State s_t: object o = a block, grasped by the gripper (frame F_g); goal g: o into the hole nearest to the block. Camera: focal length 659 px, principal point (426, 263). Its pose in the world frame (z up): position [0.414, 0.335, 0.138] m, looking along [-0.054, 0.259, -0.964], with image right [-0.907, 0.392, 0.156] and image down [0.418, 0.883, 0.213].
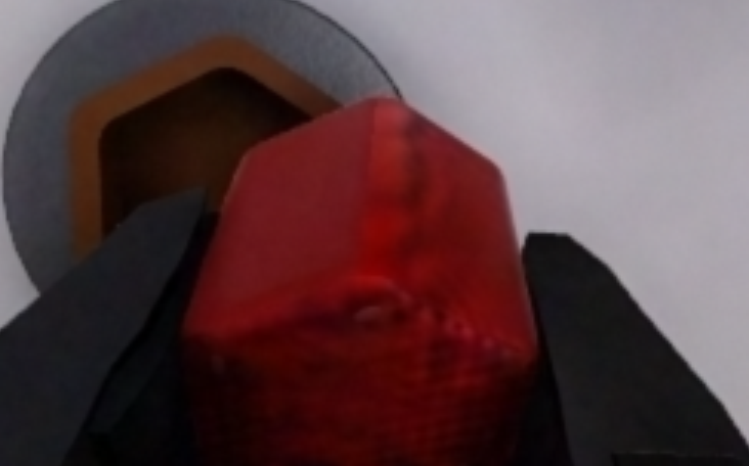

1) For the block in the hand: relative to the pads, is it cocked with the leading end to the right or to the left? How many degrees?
0°

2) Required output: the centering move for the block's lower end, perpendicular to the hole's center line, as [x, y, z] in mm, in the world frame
[22.0, -11.4, 0.0]

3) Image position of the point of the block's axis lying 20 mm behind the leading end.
(365, 302)

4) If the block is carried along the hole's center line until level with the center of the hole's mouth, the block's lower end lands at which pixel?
(366, 206)

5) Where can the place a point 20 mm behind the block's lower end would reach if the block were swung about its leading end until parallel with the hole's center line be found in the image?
(384, 242)

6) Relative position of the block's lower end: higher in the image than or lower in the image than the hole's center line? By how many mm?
1.8 mm lower

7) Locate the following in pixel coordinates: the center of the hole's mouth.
(225, 199)

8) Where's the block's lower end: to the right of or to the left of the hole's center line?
Right

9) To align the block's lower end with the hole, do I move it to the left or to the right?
Left

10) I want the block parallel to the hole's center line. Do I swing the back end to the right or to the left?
Right

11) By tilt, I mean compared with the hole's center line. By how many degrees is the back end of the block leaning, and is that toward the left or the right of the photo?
7°, toward the left.

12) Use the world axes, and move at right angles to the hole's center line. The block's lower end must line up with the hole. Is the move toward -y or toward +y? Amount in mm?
11.4 mm -y

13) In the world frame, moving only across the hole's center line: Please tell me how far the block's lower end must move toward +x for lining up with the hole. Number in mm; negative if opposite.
22.0

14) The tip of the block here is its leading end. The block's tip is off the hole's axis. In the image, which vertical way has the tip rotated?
Up

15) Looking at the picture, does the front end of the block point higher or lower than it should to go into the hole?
higher

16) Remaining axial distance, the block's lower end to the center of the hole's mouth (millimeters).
Can't tell exactly when looking along the axis: about 7 to 20 mm. A look from the side would help.

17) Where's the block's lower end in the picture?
(372, 219)

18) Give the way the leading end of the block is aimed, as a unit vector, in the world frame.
[-0.29, -0.35, -0.89]

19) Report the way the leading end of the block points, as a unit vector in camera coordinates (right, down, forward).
[-0.01, -0.62, 0.79]
